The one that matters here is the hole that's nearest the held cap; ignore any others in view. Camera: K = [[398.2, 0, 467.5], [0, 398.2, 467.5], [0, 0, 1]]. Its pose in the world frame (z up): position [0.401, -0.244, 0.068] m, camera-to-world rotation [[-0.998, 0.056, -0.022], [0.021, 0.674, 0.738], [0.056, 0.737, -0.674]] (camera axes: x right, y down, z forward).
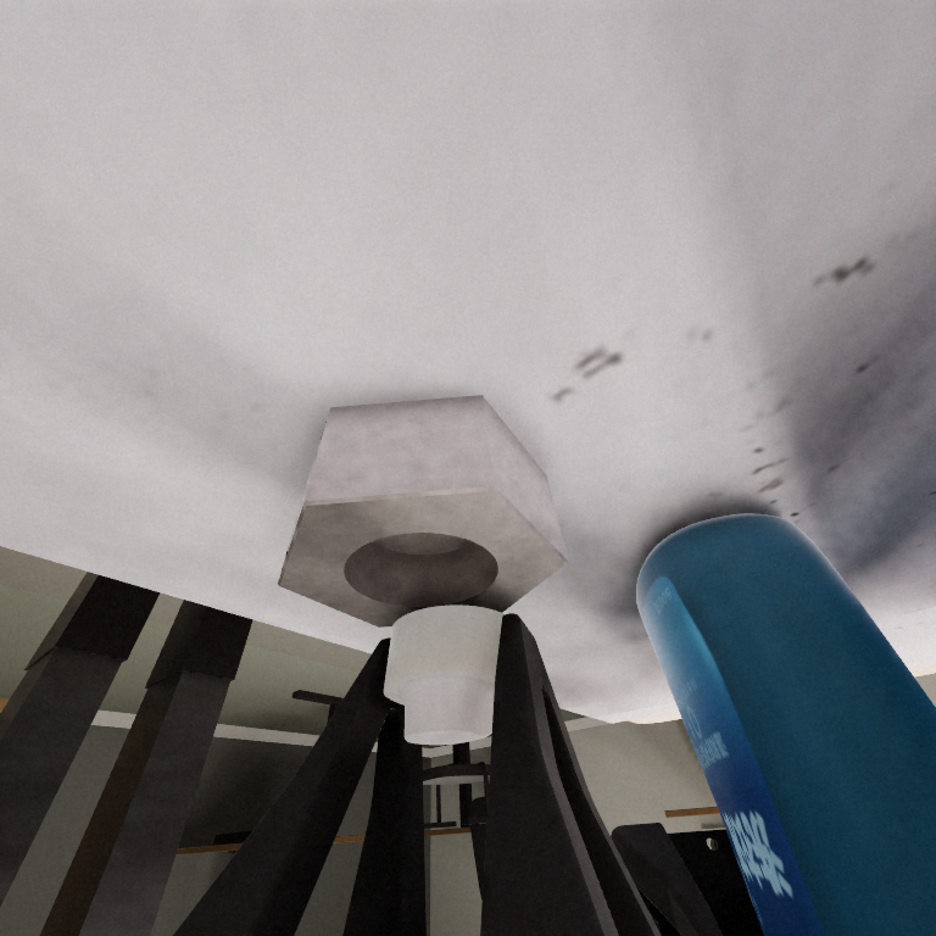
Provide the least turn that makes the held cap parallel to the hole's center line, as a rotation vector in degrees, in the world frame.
[0, -2, 0]
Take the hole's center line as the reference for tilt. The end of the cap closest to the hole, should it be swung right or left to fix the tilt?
It should be swung left.
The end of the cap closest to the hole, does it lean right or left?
It leans right.
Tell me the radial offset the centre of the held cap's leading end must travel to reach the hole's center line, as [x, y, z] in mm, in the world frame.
[6.1, -21.9, 0.0]
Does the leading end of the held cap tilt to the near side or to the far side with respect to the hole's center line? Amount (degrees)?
0°
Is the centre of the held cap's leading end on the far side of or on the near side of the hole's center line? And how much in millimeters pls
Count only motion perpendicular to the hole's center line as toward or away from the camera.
far side, 21.4 mm
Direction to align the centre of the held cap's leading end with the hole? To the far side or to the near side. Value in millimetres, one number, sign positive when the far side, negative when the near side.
-21.4
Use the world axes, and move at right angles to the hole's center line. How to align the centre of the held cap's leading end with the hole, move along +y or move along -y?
-y
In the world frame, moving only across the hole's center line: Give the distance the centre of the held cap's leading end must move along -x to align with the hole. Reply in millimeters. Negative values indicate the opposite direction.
-6.1
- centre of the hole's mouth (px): [422, 574]
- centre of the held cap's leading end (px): [455, 631]
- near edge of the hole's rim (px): [419, 532]
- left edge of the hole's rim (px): [345, 577]
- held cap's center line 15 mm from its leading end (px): [455, 698]
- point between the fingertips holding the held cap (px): [456, 637]
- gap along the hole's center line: 4.7 mm
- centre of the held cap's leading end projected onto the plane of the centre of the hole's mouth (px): [454, 613]
